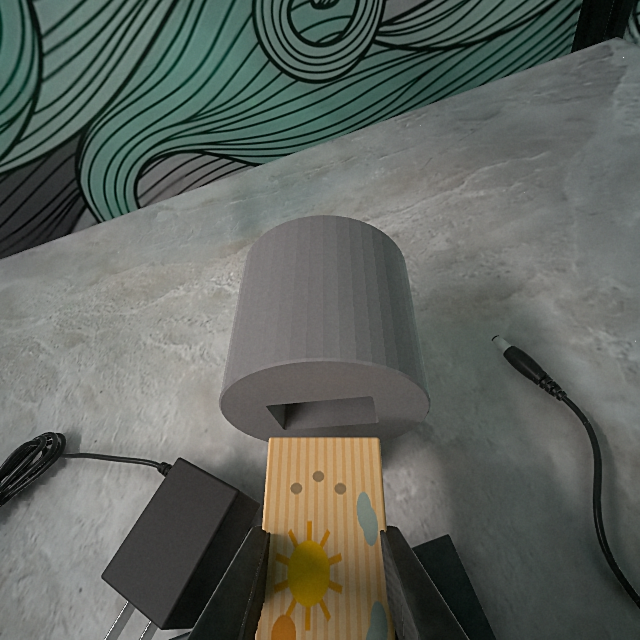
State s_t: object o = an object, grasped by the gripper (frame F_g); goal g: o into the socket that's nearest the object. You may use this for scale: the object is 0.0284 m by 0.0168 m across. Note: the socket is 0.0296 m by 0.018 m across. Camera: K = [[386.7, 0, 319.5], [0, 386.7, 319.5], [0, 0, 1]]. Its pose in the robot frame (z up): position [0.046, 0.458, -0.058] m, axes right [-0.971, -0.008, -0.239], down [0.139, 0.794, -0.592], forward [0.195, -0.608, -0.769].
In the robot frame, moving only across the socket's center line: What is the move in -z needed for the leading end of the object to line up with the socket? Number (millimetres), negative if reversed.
0

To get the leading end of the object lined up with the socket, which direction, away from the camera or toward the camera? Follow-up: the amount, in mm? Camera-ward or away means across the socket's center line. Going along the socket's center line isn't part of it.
0 mm

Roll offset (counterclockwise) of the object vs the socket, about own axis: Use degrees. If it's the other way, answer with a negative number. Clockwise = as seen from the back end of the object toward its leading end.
-12

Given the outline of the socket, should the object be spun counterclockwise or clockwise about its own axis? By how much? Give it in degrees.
counterclockwise, 12°

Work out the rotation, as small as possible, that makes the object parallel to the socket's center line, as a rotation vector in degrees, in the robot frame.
[5, 0, 1]

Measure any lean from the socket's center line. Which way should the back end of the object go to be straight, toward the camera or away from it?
Toward the camera, by 5°.

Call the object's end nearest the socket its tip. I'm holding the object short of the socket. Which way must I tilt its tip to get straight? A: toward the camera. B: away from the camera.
B

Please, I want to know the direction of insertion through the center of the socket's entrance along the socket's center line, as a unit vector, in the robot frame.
[0.00, -1.00, 0.00]

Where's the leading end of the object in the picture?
[324, 445]

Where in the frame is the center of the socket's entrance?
[324, 414]

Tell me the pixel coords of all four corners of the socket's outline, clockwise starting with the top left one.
[265, 405], [372, 395], [379, 422], [283, 430]

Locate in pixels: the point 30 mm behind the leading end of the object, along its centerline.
[324, 577]

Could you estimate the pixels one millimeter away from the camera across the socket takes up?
1.4

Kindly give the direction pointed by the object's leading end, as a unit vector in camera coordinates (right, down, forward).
[0.01, -0.84, 0.54]

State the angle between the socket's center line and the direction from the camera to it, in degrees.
66°

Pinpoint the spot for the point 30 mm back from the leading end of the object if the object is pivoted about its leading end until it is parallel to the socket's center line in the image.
[324, 576]

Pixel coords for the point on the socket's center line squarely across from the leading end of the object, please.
[324, 445]

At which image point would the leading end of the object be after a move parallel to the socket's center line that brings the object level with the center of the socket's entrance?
[324, 414]
